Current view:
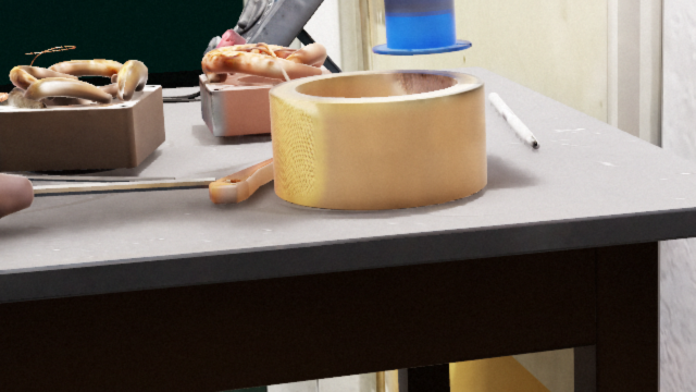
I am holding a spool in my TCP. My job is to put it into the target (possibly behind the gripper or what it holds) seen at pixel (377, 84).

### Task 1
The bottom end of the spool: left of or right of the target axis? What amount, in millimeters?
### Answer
22.7 mm right
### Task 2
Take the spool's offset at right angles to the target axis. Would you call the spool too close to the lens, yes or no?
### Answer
No
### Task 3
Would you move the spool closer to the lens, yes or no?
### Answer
Yes
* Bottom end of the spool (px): (421, 49)
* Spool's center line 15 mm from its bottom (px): (420, 19)
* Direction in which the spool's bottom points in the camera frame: [0.06, 0.98, 0.21]
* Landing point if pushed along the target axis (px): (422, 72)
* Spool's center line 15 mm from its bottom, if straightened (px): (420, 19)
